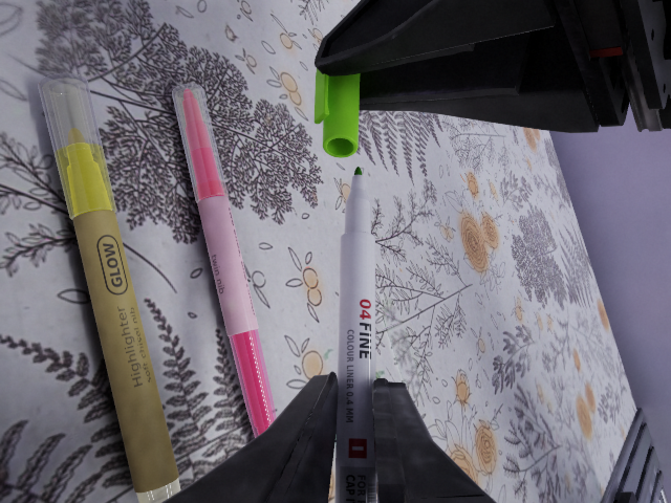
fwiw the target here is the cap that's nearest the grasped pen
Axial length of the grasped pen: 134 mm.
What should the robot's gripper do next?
Swing the grasped pen's rear end 7.2° toward the camera, pivoting on its leading end. Shift the grasped pen 0.0058 m left. Then slide it straight in.

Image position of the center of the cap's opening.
[340, 146]

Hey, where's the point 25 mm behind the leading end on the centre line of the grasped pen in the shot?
[357, 242]

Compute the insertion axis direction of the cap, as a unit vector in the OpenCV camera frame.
[0.03, -0.88, 0.47]

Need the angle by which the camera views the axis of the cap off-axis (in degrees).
51.5

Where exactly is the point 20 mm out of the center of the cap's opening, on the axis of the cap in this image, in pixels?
[338, 200]

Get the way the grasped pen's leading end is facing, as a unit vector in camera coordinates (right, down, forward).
[0.02, -0.93, 0.35]

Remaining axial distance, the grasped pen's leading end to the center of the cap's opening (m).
0.0074 m
